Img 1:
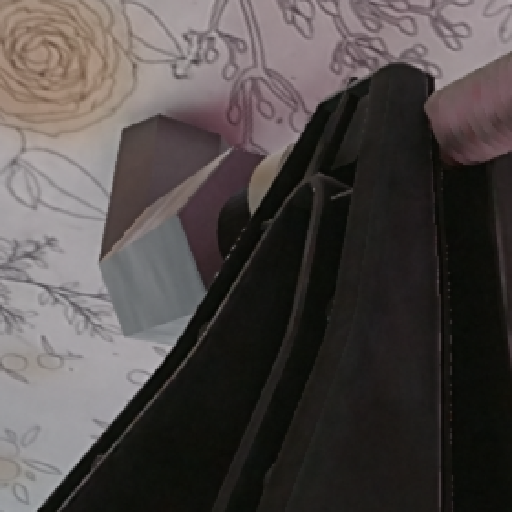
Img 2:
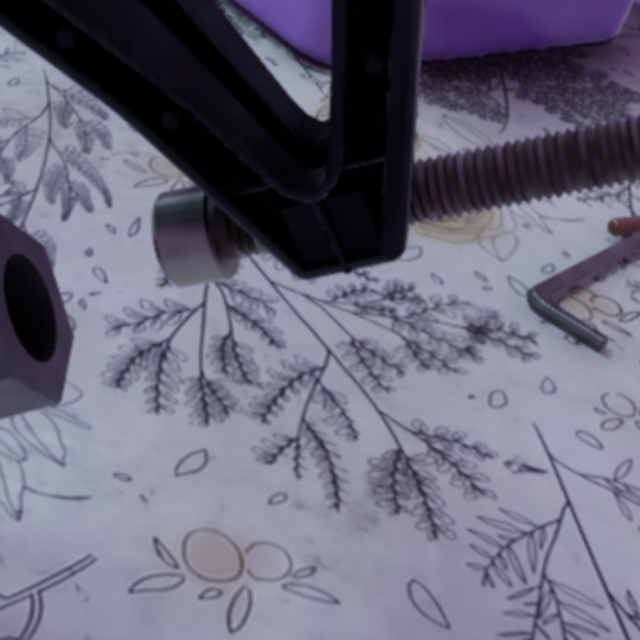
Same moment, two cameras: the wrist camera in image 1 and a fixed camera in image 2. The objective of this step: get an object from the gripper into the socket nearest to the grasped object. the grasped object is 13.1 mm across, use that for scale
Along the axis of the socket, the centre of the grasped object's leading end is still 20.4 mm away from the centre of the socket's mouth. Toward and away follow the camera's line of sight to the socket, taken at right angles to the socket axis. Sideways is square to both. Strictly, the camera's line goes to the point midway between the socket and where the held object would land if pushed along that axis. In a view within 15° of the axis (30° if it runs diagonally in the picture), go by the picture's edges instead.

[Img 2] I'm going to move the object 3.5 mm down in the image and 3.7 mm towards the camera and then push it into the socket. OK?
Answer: No. Tilt the object's rear end 5 deg up in the image and 3 deg away from the camera, pivoting on its leading end. Then make that move, and guide it straight in.
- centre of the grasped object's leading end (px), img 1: (292, 203)
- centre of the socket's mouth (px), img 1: (267, 235)
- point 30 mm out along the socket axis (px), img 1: (364, 190)
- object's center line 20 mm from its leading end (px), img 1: (383, 161)
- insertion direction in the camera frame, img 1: [-0.46, 0.22, 0.86]
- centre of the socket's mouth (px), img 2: (30, 307)
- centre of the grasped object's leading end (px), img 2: (168, 240)
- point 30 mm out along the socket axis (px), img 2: (235, 248)
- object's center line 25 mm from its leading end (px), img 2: (347, 205)
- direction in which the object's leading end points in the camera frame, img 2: [-0.92, 0.18, 0.34]
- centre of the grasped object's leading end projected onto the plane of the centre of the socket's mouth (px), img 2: (33, 280)
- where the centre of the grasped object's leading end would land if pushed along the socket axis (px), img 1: (234, 233)
